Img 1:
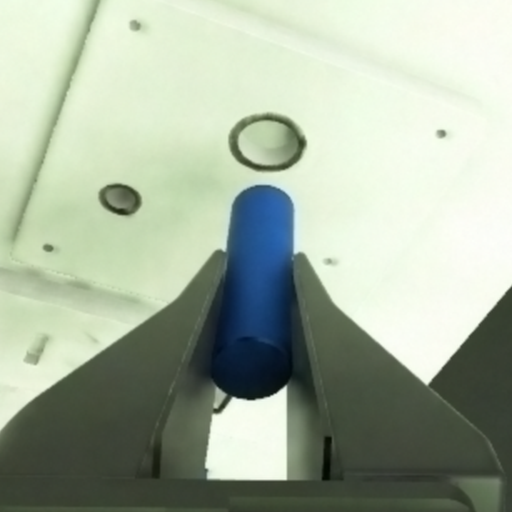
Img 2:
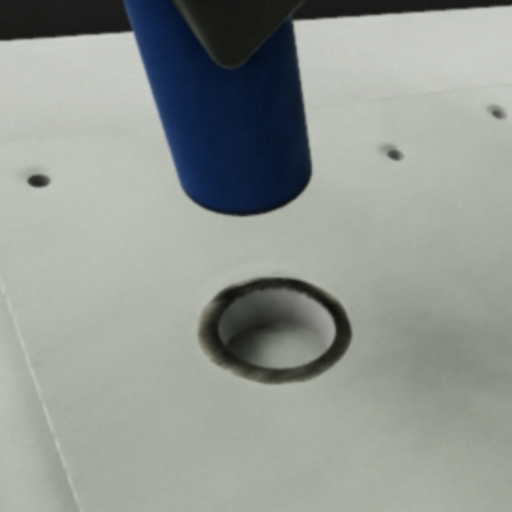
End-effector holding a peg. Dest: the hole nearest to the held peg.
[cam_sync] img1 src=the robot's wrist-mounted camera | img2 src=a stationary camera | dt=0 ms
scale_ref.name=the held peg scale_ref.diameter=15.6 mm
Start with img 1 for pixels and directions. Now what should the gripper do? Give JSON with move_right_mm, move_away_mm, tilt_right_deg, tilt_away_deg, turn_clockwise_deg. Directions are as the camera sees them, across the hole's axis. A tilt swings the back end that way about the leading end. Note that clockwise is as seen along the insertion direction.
{"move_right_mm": -0.3, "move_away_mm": 4.8, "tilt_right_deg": 0, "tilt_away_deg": 10, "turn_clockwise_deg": 0}
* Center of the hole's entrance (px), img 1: (267, 144)
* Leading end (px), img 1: (263, 210)
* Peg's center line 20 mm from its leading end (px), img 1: (259, 265)
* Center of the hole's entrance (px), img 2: (277, 326)
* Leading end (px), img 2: (247, 172)
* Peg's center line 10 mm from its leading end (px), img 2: (232, 104)
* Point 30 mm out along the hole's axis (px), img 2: (279, 158)
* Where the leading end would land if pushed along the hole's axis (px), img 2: (251, 339)
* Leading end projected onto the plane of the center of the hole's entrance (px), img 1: (269, 131)
